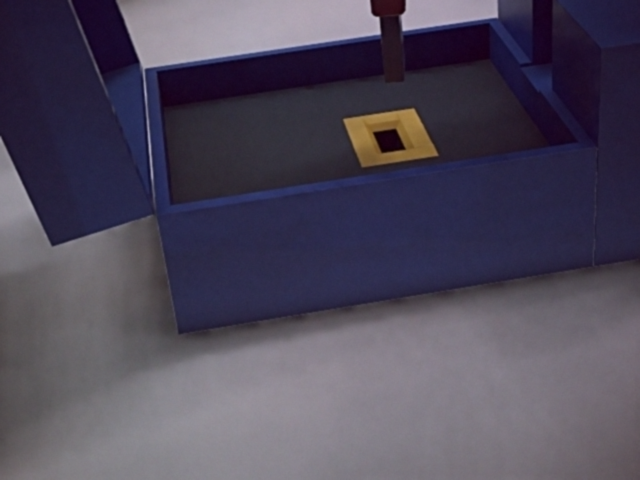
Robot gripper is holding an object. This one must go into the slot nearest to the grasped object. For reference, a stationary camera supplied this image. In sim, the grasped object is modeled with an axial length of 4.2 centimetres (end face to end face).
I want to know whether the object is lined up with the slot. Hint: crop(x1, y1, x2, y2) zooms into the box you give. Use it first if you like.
crop(290, 0, 500, 210)
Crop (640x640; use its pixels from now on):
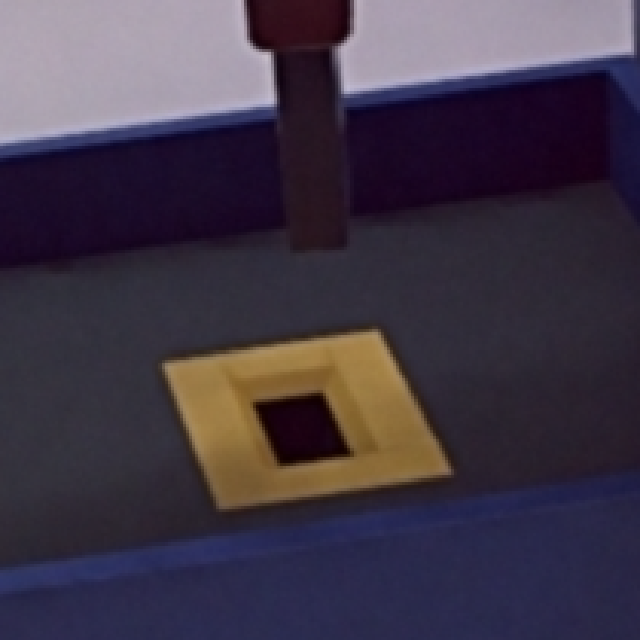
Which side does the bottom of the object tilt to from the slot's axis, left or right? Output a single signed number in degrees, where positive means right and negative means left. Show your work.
Bottom at [320, 221]
10 mm back along its center line: [310, 96]
If it were straight, that would be at [312, 97]
The difference has a component of 2.6 px left
At about 13.62 px/mm, that's 2.6 / 13.62 = 0.2 mm
Its back end leans asin(0.2 / 10) = 1° that way, so its bottom points right
Answer: 1
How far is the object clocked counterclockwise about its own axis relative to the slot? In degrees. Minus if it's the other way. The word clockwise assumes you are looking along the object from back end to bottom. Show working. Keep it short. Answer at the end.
Across its bottom, its midline runs from [291, 224] to [350, 219]
Matched to the slot, that would run from [292, 226] to [349, 217]
So it's rolled about 13° clockwise
Answer: -13
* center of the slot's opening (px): [302, 415]
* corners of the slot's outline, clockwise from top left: [235, 382], [331, 367], [371, 450], [271, 465]
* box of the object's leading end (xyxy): [289, 189, 351, 255]
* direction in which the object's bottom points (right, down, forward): [0.11, 0.85, 0.51]
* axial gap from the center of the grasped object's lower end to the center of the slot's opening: 15.8 mm
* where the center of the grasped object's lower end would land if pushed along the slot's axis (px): [332, 410]
